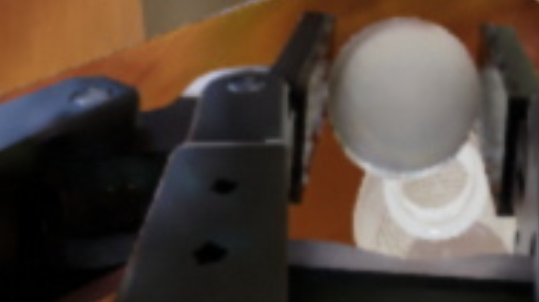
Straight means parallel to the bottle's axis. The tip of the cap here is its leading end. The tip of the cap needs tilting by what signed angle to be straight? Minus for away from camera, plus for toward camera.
+15°

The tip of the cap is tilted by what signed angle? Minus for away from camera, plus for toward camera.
-15°

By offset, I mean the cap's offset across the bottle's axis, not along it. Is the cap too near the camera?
Yes

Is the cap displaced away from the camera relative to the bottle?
No

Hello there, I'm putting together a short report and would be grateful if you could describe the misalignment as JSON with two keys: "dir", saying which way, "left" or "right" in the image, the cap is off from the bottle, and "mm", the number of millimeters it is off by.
{"dir": "left", "mm": 3}

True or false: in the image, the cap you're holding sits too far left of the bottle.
True

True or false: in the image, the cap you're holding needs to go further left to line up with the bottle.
False
